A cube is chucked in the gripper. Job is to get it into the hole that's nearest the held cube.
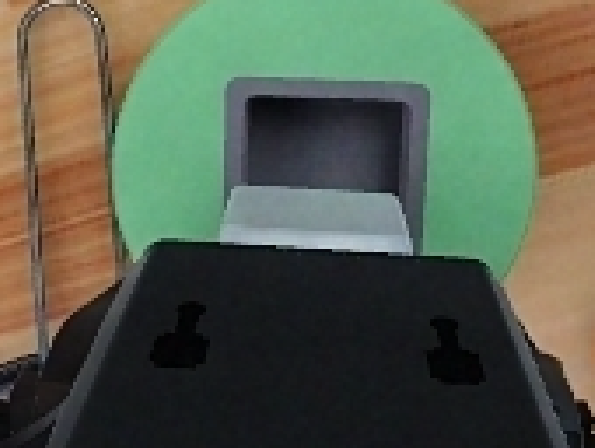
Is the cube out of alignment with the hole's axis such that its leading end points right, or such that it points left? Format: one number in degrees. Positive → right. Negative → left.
0
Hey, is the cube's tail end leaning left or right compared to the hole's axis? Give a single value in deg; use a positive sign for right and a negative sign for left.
0
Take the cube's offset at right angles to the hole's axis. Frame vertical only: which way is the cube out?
Toward the bottom
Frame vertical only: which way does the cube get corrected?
Toward the top
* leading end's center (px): (310, 266)
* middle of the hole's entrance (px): (325, 179)
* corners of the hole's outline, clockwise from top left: (243, 95), (412, 100), (403, 261), (241, 256)
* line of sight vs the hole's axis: 13 degrees
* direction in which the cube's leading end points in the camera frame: [0.00, -0.31, 0.95]
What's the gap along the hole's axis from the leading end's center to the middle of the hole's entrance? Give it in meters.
Unclear when looking along the axis: about 0.0040 to 0.0210 m. A side view would help.
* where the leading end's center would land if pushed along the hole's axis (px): (311, 246)
